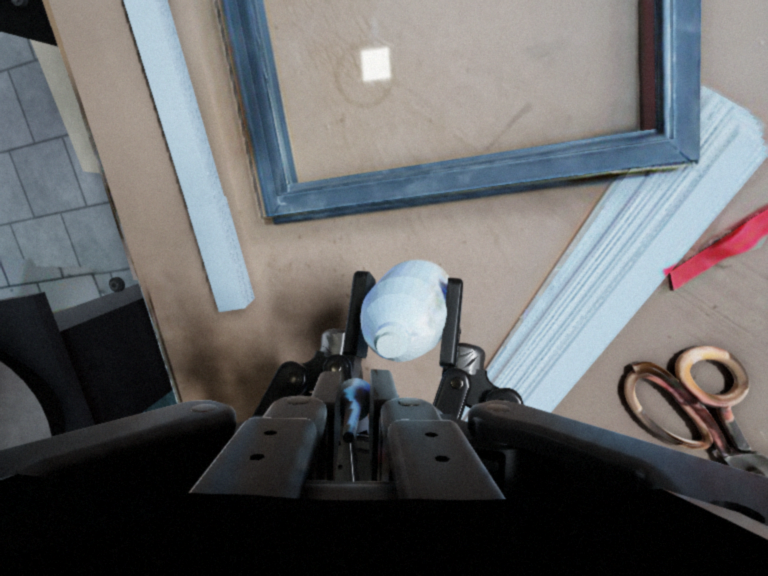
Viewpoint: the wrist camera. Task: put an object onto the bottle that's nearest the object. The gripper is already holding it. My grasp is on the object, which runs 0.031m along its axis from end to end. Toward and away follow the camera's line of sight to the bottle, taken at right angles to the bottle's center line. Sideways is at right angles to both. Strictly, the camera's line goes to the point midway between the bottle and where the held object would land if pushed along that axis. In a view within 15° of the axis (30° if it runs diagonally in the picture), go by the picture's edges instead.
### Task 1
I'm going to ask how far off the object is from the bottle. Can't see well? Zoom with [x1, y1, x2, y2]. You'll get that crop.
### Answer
[220, 290, 450, 520]
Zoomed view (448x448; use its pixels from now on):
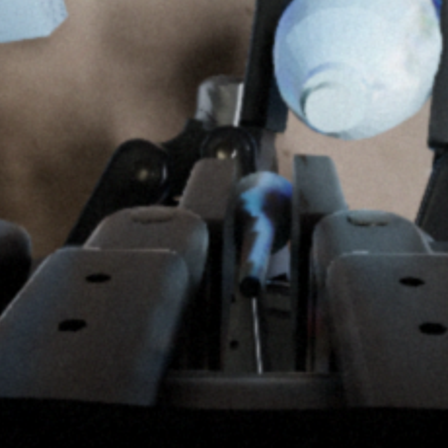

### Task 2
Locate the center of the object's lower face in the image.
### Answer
(262, 210)

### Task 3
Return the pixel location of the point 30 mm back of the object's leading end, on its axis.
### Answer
(249, 278)

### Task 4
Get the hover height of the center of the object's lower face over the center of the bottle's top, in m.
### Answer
0.0249 m

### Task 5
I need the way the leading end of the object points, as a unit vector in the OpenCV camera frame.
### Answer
[-0.01, -0.05, 1.00]

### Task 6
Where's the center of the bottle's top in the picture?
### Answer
(328, 110)

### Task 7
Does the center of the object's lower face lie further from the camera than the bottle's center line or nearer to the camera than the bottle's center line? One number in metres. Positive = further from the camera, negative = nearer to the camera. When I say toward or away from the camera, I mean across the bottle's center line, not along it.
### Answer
0.0097

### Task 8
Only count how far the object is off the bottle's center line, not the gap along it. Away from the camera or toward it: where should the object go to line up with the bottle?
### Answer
Toward it

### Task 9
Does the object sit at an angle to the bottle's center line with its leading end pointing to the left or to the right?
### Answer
left

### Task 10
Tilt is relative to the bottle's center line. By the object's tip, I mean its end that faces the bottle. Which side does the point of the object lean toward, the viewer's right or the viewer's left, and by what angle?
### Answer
The viewer's left, 5°

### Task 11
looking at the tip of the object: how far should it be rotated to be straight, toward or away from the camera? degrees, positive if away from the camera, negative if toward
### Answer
-17°

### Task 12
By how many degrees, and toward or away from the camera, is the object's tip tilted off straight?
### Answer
17 degrees, away from the camera.

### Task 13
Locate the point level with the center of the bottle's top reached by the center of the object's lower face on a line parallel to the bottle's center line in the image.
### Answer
(297, 146)
